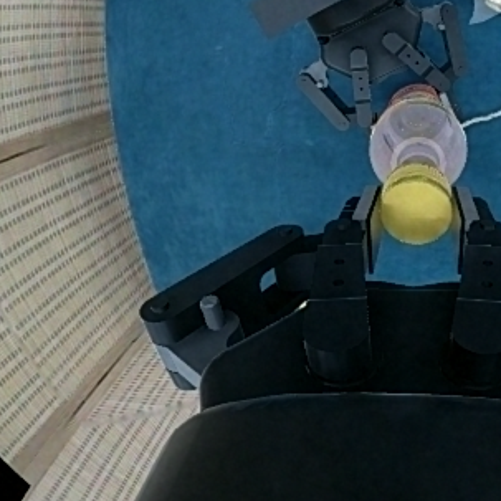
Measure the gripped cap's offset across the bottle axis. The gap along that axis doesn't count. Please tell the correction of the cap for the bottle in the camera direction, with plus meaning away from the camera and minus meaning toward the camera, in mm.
+2 mm

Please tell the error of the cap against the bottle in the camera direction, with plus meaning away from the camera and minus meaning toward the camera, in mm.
-2 mm

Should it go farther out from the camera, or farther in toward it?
Farther out from the camera, 2 mm.
